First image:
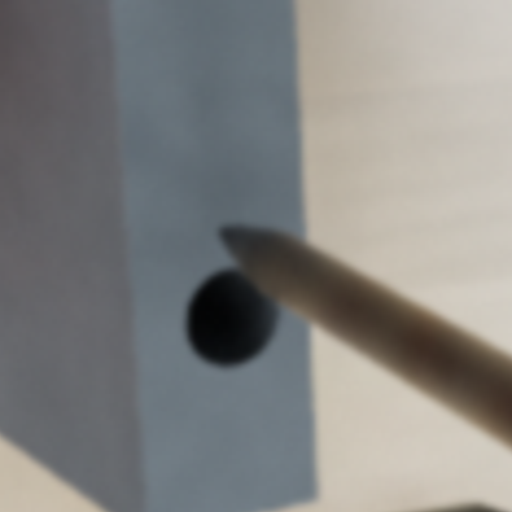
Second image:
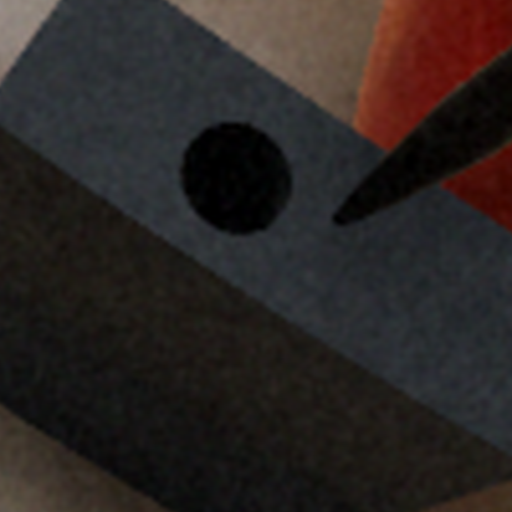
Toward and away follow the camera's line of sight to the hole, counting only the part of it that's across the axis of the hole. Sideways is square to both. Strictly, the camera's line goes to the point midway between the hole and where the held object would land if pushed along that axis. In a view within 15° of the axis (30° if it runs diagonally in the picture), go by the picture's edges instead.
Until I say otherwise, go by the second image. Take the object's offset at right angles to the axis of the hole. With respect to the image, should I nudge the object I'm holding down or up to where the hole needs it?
up
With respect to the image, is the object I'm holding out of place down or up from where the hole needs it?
down
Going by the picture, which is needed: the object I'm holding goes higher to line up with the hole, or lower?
higher
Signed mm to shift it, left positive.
9.6 mm
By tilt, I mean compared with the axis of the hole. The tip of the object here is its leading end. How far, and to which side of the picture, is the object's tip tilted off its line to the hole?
12° to the left
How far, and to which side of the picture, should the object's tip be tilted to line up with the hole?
12° to the right
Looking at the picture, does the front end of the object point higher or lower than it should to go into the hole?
lower
